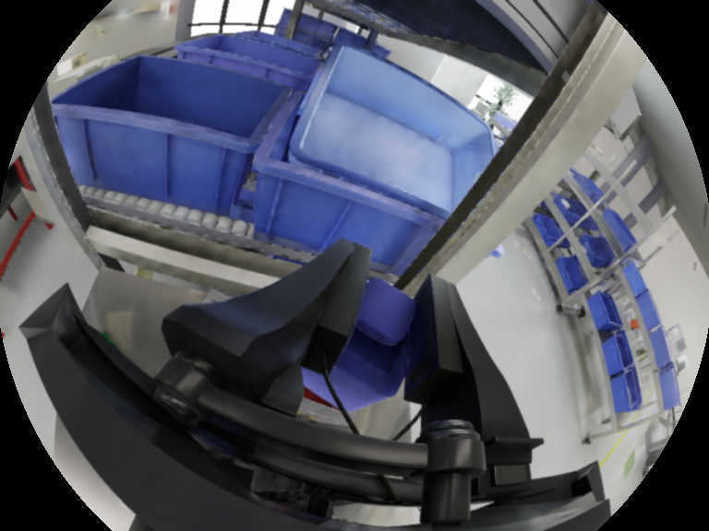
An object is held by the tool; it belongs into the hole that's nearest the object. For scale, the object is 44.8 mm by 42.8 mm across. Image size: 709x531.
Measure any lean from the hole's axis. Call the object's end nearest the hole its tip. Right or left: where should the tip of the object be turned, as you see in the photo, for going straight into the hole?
left
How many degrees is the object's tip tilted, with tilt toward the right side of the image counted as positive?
3°
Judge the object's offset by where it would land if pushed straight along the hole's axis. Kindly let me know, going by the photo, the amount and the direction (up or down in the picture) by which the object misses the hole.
Down, 1.4 mm
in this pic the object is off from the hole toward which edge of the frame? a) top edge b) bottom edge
b
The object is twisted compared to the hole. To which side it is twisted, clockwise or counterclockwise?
Clockwise
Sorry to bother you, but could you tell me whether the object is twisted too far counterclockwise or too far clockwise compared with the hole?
Clockwise
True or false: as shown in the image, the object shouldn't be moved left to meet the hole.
True
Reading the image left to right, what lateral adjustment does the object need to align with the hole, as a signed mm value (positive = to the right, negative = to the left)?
+10.8 mm
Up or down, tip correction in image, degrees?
Up 4°
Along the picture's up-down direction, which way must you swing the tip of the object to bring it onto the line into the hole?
Upward
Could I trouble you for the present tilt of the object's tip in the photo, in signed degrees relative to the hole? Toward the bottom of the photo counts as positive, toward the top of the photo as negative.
+4°
